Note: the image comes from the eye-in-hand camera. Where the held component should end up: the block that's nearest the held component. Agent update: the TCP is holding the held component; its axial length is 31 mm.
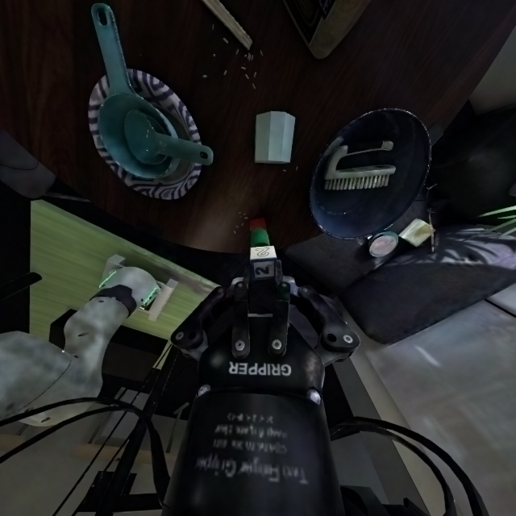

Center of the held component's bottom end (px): [262, 256]
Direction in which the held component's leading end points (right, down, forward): [-0.02, -0.51, 0.86]
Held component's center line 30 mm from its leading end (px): [264, 269]

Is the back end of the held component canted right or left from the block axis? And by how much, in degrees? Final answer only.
Left, 1 degree
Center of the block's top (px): [261, 251]

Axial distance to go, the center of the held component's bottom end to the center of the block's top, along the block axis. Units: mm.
Hard to tell at this size: roughly 0 to 19 mm. A closer look would help.
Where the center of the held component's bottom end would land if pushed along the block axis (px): [262, 252]

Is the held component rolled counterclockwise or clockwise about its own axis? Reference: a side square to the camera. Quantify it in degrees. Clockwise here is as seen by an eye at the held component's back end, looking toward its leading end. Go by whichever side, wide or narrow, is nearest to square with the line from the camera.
Clockwise, 1 degree
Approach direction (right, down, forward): [-0.04, -0.49, 0.87]
